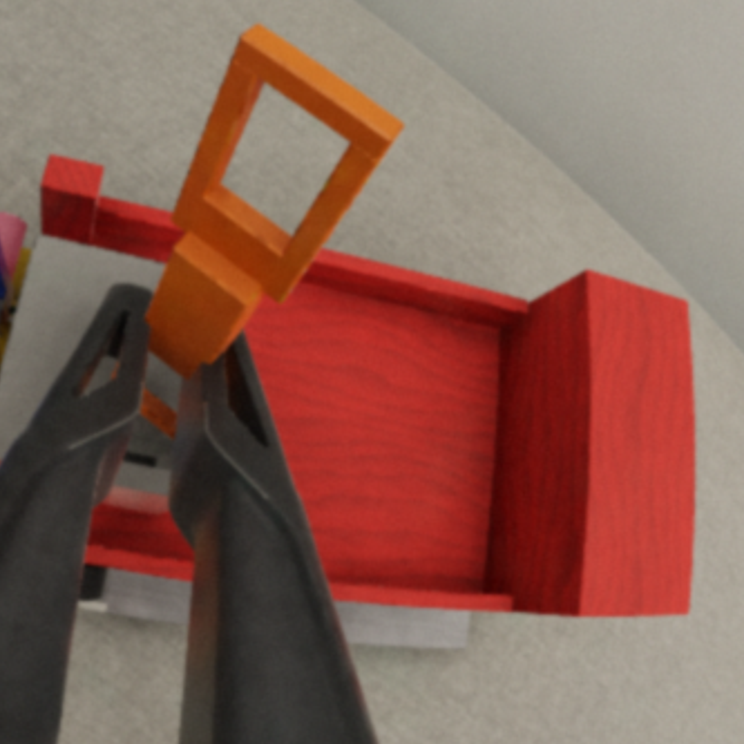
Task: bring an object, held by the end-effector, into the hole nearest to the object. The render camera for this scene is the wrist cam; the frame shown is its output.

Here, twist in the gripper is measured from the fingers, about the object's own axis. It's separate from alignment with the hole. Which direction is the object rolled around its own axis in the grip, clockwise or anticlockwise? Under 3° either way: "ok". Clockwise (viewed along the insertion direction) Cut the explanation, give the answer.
Clockwise

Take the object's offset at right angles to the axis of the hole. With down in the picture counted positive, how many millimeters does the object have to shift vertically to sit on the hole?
5.7 mm

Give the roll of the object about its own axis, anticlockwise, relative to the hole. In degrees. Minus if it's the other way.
-28.8

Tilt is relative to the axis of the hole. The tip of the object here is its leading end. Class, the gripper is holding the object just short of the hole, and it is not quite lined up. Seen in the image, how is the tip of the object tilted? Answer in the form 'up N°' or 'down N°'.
down 10.4°

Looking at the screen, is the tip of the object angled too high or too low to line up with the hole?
Too low

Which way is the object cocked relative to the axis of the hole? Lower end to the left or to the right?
Left

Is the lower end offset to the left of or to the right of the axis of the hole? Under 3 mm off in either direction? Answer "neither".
Right

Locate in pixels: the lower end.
[148, 410]

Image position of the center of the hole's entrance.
[124, 445]

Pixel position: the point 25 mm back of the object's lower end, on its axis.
[184, 342]

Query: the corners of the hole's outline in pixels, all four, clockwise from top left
[75, 418], [178, 440], [173, 471], [69, 449]

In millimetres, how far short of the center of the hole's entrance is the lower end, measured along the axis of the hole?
Can't tell exactly from nearly end-on: roughly 0 to 12 mm. A look from the side would settle it.

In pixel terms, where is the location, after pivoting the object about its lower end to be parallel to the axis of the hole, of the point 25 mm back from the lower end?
[174, 374]

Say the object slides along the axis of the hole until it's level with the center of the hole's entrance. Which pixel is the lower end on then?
[147, 412]
